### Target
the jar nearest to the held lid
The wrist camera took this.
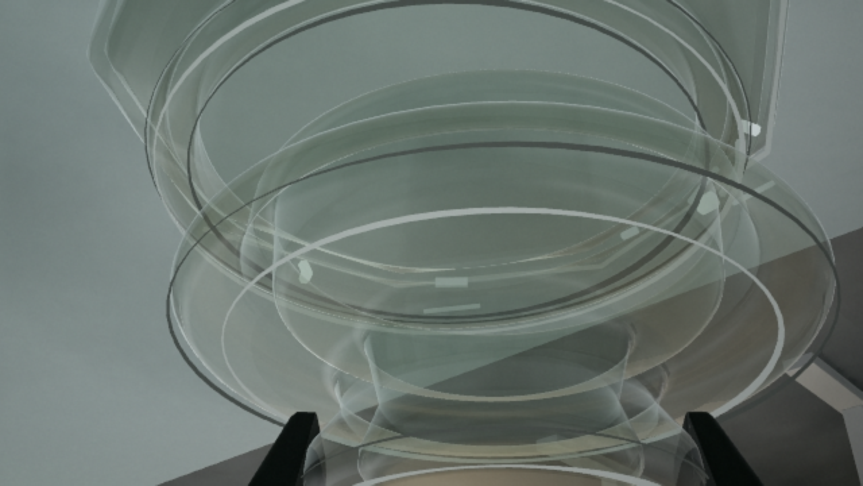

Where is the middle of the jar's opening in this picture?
[444, 194]
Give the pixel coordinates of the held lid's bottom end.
[493, 228]
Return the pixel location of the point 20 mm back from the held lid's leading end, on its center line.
[496, 340]
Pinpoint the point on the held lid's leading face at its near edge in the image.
[495, 62]
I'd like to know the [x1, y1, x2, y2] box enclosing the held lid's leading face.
[254, 63, 739, 336]
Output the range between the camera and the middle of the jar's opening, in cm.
15.3 cm
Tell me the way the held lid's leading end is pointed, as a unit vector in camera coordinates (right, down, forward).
[0.01, -0.84, 0.54]
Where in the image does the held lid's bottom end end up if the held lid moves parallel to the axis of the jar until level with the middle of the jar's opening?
[492, 205]
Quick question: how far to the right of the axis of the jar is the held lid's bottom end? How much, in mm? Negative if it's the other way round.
7.7
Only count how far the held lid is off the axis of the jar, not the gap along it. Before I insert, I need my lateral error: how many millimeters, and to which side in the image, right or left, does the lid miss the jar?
7.7 mm, right
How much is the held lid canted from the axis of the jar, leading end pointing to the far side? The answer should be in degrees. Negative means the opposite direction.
-1
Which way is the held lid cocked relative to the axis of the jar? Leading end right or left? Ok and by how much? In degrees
1° right
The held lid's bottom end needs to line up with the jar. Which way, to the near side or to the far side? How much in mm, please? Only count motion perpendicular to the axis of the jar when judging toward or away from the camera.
3.5 mm to the near side
